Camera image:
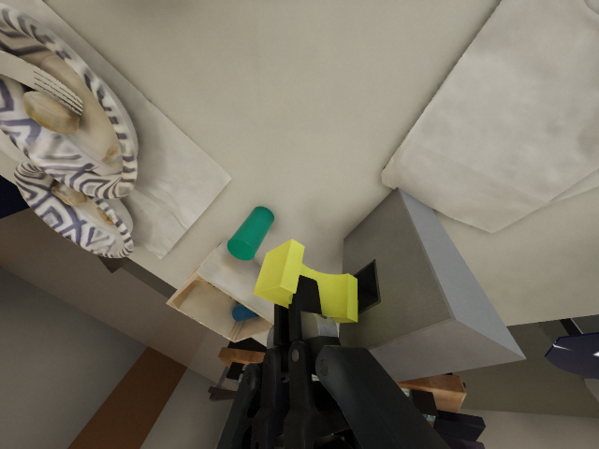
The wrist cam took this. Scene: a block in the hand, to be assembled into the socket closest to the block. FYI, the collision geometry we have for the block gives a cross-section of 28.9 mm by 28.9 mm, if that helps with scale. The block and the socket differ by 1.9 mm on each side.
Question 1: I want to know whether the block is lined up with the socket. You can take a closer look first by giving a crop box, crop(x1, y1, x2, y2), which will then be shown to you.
crop(240, 210, 420, 390)
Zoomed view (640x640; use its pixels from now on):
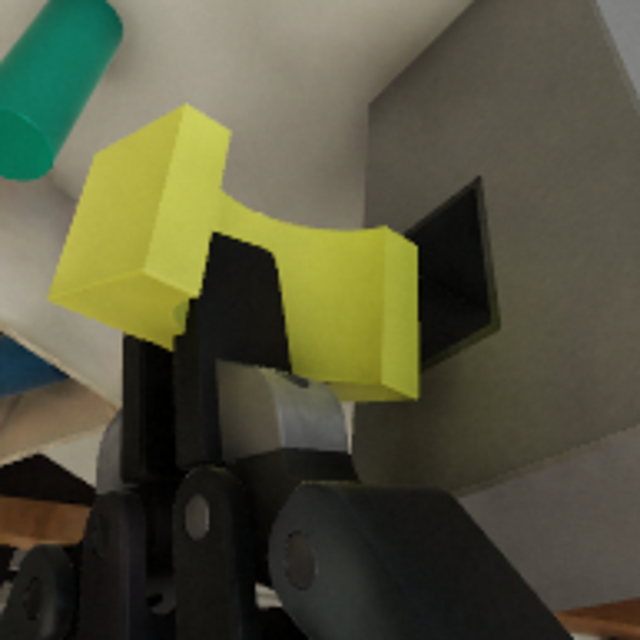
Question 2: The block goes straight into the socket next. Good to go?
No. Tilt the block's back end 18° away from the viewer, pivoting on its leading end. Twist it 11° anticlockwise, as seen from its back end. Move the block 14.0 mm toward the top of the picture and 1.6 mm away from the viewer. Then slide it straight in.
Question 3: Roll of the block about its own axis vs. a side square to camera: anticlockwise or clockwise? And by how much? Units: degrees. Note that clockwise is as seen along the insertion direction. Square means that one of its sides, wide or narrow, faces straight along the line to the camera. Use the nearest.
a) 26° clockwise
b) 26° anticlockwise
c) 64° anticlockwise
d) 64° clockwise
b
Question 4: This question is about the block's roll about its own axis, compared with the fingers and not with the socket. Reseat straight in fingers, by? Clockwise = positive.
-11°
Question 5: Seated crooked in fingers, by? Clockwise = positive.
+11°
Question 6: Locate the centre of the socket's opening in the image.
[428, 284]
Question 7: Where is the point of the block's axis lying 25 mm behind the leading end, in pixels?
[269, 280]
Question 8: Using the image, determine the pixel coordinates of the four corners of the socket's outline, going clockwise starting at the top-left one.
[382, 256], [475, 186], [491, 323], [379, 386]
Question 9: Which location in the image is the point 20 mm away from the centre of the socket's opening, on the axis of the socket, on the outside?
[349, 241]
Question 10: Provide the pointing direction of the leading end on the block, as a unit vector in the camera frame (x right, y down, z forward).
[0.76, 0.51, 0.42]
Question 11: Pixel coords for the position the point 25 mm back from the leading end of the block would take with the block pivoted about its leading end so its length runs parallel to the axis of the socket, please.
[253, 270]
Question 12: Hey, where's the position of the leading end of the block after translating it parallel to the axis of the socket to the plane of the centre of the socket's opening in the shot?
[405, 350]
